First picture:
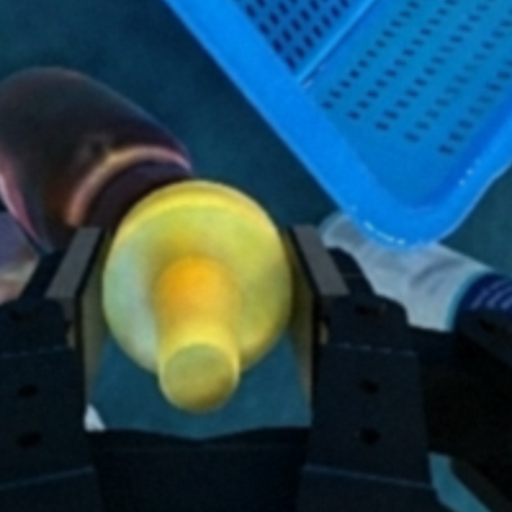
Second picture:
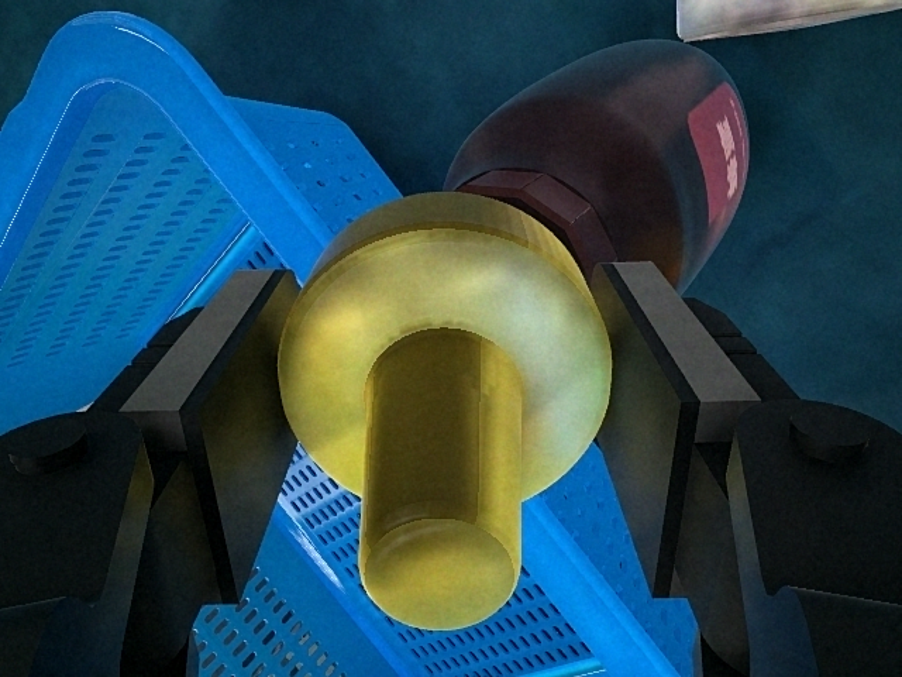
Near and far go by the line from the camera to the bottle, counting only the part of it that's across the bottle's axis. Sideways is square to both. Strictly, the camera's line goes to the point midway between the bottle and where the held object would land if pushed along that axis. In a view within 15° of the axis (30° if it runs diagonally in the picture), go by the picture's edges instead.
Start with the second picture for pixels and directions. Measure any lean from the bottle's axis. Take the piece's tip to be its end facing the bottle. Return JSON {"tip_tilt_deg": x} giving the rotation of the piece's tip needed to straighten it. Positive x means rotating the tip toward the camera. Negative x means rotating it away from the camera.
{"tip_tilt_deg": 18}

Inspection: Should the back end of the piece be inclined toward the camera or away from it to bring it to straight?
The back end should be inclined 18° away from the camera.

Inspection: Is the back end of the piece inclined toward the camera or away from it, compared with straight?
The back end is inclined 18° toward the camera.

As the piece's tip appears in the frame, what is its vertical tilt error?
Tip tilted up

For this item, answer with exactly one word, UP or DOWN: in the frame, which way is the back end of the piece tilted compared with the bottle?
DOWN
